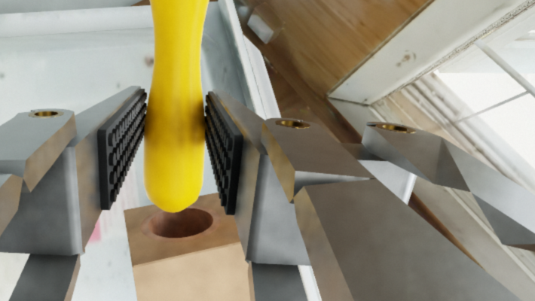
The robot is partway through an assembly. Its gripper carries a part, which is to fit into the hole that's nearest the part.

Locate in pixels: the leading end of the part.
[172, 203]
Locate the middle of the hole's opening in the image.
[180, 221]
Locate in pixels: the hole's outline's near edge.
[182, 237]
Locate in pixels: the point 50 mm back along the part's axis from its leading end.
[174, 108]
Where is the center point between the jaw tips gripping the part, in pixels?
[175, 112]
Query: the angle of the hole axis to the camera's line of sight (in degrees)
64°
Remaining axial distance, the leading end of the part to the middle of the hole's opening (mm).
11.0 mm
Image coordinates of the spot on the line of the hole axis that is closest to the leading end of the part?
[178, 201]
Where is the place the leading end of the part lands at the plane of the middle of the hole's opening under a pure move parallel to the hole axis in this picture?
[174, 223]
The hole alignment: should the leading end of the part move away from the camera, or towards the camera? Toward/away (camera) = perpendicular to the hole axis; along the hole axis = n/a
away
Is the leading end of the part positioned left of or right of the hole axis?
left
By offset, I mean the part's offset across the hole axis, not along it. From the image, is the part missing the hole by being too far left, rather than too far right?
Yes
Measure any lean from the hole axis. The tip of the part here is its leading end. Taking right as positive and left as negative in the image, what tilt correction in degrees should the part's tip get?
6°
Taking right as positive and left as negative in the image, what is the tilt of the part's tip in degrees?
-6°
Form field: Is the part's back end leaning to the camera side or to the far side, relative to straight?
The back end leans 15° to the camera side.
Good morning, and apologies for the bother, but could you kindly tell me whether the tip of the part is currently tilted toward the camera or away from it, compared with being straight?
Away
